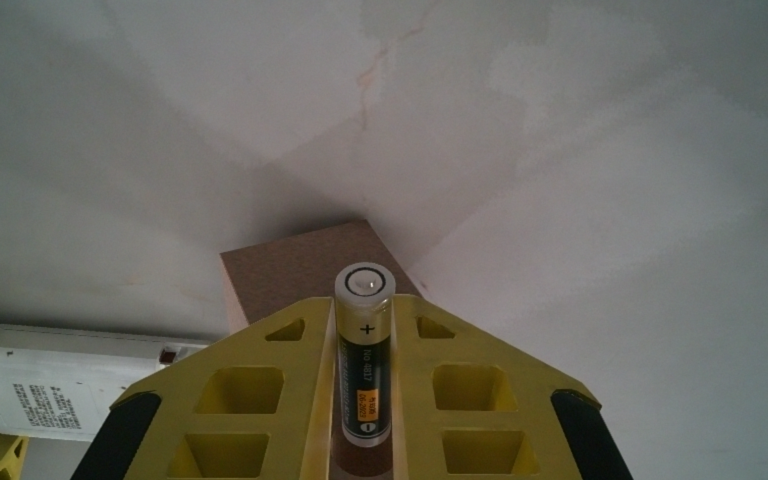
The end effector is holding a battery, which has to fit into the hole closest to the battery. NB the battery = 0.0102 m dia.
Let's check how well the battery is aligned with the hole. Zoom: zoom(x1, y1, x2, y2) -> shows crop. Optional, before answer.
zoom(230, 230, 480, 480)
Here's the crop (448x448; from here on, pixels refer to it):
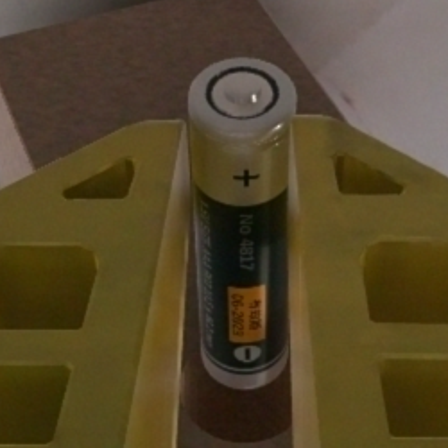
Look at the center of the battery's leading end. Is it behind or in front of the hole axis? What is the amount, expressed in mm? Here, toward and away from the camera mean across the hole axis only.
in front, 2.0 mm
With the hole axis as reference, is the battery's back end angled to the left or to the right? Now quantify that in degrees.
left, 2°
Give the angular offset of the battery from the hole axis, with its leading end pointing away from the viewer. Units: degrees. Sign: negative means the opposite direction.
4
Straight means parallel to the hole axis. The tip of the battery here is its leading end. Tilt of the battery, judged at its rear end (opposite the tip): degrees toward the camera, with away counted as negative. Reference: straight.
4°
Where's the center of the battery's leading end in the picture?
[245, 354]
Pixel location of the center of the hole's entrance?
[244, 385]
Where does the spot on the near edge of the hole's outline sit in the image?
[242, 443]
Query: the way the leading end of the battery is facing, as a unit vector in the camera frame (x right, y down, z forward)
[-0.01, 0.75, 0.66]
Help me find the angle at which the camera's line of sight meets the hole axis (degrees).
36°
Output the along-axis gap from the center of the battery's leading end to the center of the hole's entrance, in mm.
8.9 mm
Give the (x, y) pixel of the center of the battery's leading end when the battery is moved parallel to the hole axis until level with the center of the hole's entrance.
[243, 399]
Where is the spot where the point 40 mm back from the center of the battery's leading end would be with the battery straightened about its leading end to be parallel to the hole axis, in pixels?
[254, 98]
